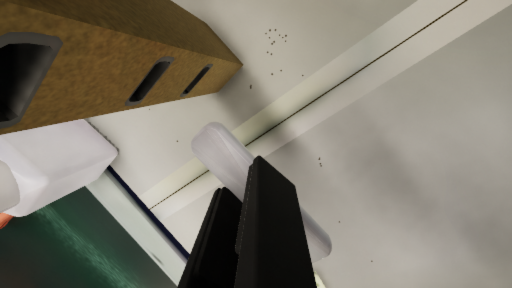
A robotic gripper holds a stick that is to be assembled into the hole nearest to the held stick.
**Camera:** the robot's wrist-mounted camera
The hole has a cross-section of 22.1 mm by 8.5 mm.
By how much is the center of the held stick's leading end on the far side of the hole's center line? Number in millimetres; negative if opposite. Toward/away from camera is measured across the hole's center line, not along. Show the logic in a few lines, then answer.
Leading end at [199, 130], hole at [148, 82]
Gap along the axis ≈ 25.5 mm
Pushed straight in, it lands at [158, 89]
Its miss has a component of 11.5 px farther from the camera
Scale that way ≈ 0.98 px/mm
Offset = 11.5 / 0.98 = 11.7 mm
Final answer: 11.7
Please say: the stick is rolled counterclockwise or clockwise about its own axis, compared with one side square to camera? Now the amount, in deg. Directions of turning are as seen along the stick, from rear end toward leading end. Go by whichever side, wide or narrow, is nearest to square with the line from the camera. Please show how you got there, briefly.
Across its leading end, its midline runs from [190, 140] to [209, 120]
Square to the camera, that would run from [187, 141] to [211, 120]
So it's rolled about 32° counterclockwise
Final answer: Counterclockwise, 32°
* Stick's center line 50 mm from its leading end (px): [272, 205]
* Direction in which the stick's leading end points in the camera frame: [-0.68, -0.72, -0.12]
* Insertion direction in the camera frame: [-0.68, -0.72, -0.11]
